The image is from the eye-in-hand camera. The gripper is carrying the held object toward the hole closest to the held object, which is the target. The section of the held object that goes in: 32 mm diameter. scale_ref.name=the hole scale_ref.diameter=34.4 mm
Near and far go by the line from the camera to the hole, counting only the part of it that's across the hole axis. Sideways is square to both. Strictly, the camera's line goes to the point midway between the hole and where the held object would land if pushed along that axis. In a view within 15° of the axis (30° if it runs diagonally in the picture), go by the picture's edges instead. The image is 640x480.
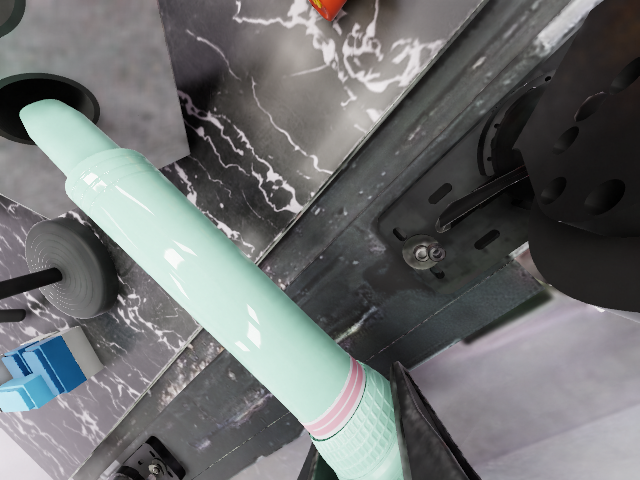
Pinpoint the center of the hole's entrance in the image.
[48, 113]

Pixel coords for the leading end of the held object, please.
[45, 113]

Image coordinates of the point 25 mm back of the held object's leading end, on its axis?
[91, 158]

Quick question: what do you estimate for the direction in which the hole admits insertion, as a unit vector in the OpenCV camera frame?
[-0.64, -0.77, -0.04]

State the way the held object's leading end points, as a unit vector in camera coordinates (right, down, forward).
[-0.70, -0.71, -0.07]

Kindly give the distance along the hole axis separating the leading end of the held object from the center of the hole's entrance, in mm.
6

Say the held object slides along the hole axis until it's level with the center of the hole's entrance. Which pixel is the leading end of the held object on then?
[35, 102]

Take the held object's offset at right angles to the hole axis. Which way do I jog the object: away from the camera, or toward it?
away

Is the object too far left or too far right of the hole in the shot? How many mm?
Left, 1 mm

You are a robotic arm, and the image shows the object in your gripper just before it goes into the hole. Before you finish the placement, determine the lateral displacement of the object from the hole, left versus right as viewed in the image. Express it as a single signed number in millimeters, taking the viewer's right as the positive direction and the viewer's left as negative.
-1 mm

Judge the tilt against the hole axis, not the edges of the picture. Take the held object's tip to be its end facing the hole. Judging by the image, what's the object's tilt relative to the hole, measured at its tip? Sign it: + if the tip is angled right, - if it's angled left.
-4.8°
